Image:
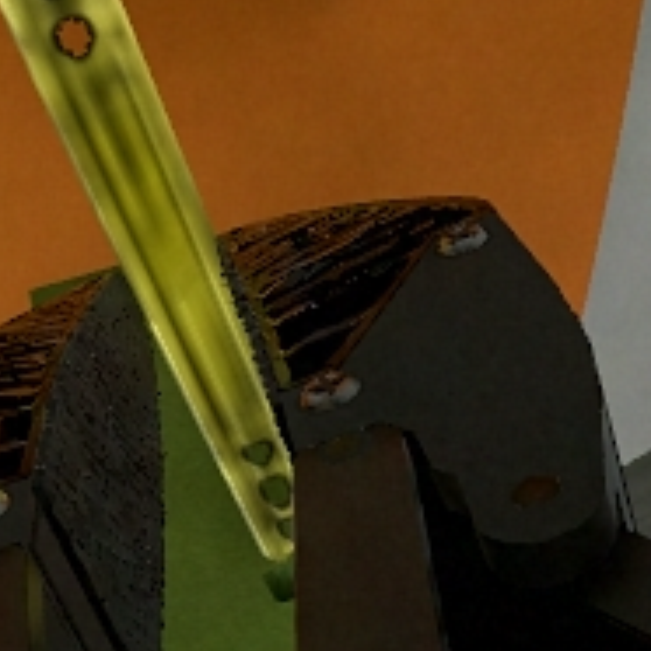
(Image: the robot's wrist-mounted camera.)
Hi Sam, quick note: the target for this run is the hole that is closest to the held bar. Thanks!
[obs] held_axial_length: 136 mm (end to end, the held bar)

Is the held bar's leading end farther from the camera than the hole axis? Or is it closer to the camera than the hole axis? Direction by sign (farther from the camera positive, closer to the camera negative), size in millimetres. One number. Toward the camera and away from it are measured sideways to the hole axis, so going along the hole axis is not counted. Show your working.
Leading end at (303, 550), hole at (315, 574)
Gap along the axis ≈ 7.4 mm
Pushed straight in, it lands at (307, 564)
Its miss has a component of 12.2 px farther from the camera
Scale that way ≈ 5.12 px/mm
Offset = 12.2 / 5.12 = 2.4 mm
Answer: 2.4
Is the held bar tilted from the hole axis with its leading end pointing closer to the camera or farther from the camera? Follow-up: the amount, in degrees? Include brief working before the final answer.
Leading end at (303, 550)
50 mm back along its center line: (218, 364)
If it were straight, that would be at (270, 427)
The difference has a component of 80.8 px farther from the camera
At about 6.12 px/mm, that's 80.8 / 6.12 = 13.2 mm
Its rear end leans asin(13.2 / 50) = 15° that way, so its leading end points closer to the camera
Answer: closer, 15 degrees
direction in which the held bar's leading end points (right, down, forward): [0.30, 0.80, 0.52]
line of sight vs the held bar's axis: 37 degrees
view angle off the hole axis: 20 degrees
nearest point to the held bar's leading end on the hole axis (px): (312, 561)
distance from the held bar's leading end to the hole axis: 2.6 mm
